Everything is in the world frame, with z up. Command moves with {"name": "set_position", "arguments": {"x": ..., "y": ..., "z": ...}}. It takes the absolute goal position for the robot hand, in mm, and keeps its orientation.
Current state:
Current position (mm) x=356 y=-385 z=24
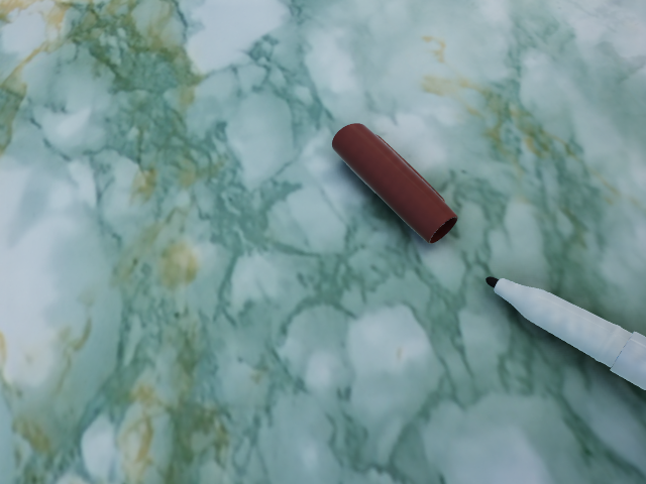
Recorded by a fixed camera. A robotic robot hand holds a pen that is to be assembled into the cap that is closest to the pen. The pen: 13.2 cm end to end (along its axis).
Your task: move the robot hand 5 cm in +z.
{"name": "set_position", "arguments": {"x": 356, "y": -385, "z": 74}}
